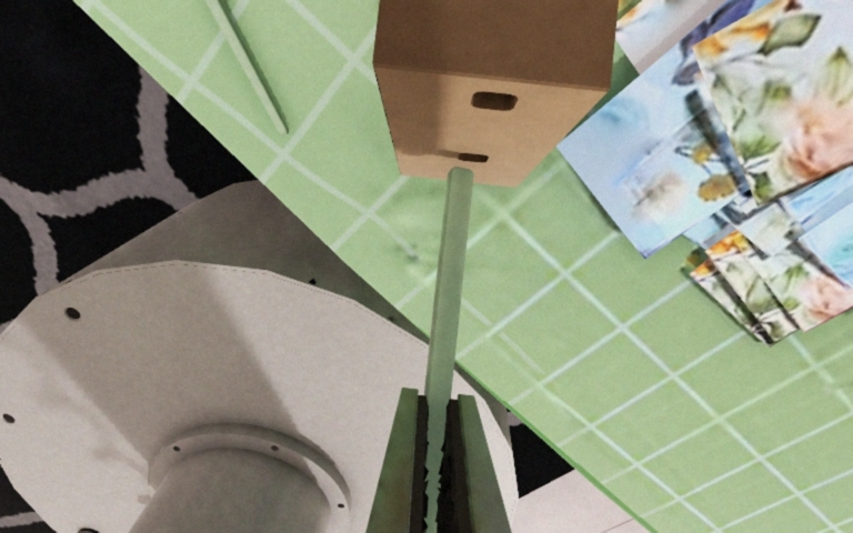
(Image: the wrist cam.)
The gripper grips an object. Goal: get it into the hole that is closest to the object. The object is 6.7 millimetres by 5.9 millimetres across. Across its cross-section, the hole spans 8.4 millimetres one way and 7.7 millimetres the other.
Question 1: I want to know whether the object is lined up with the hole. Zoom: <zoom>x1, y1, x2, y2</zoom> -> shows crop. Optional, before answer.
<zoom>380, 120, 540, 280</zoom>
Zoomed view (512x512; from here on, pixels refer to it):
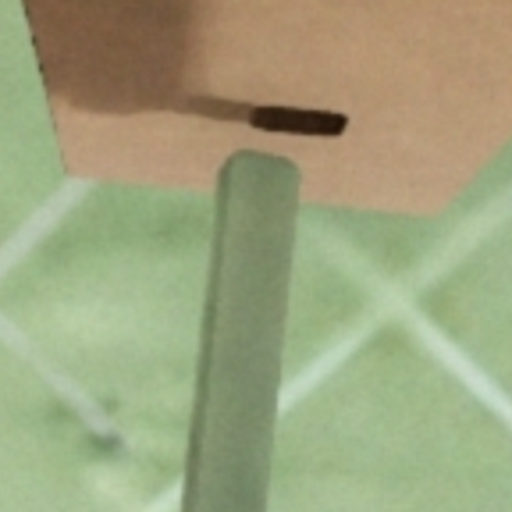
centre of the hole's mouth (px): (297, 121)
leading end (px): (259, 163)
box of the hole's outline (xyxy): [248, 105, 349, 136]
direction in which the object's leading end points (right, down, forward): [0.11, -0.97, 0.22]
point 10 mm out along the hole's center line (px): (285, 235)
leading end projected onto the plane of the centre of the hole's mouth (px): (264, 113)
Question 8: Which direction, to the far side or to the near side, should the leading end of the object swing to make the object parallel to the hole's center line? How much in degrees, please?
near side, 11°
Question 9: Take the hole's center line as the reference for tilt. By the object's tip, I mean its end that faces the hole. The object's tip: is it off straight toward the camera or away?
Away, by 11°.
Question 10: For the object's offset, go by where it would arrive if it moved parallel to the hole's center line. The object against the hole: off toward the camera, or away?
toward the camera
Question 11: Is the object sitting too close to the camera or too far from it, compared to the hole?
Too close
